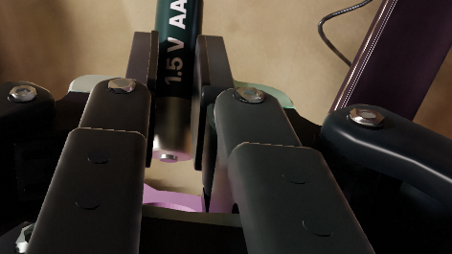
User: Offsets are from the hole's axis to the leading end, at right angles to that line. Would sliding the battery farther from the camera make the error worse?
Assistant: No
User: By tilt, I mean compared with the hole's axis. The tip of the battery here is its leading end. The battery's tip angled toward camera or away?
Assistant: toward
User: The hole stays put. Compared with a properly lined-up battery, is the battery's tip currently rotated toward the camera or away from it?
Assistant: The tip is rotated 23° toward the camera.
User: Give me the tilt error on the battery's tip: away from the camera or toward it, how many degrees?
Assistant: Toward the camera, 23°
